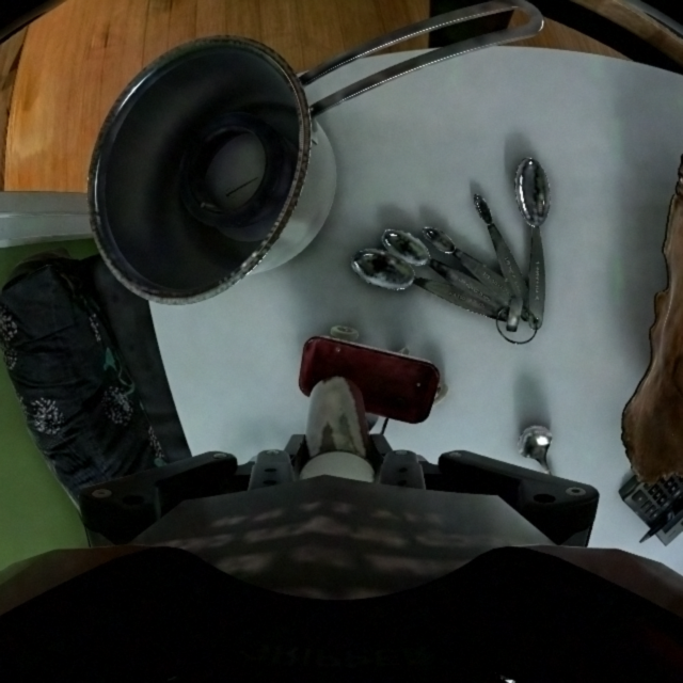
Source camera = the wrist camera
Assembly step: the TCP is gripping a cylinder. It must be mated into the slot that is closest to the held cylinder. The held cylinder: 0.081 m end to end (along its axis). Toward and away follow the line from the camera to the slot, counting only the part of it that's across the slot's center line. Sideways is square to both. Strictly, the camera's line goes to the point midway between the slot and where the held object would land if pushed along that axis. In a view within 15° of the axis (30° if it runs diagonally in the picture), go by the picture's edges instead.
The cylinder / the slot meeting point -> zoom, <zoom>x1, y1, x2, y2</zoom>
<zoom>220, 240, 490, 510</zoom>
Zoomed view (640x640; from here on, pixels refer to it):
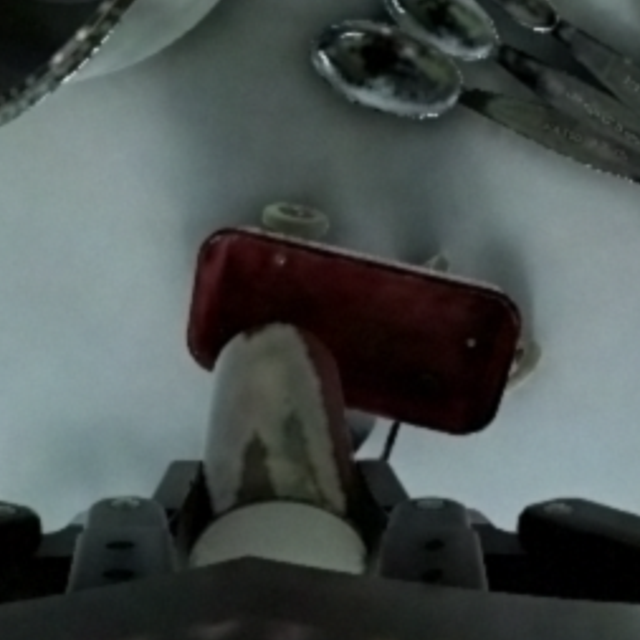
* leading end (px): (275, 381)
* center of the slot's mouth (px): (348, 336)
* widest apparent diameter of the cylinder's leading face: 126 px
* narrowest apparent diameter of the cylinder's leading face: 113 px
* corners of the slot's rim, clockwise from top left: (207, 229), (523, 304), (482, 437), (188, 362)
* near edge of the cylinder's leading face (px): (299, 326)
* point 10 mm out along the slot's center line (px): (342, 349)
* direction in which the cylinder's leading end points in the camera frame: [-0.02, -0.26, 0.97]
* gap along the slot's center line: 34.2 mm
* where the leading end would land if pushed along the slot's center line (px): (302, 332)
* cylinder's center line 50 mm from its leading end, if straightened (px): (219, 481)
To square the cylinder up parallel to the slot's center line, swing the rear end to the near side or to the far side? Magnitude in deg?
far side, 6°
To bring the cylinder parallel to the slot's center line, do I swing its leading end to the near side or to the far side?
near side
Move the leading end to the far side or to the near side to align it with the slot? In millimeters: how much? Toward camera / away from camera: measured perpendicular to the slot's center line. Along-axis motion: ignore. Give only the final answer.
near side, 5.3 mm
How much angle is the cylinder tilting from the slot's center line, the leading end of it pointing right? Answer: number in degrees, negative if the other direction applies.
-13
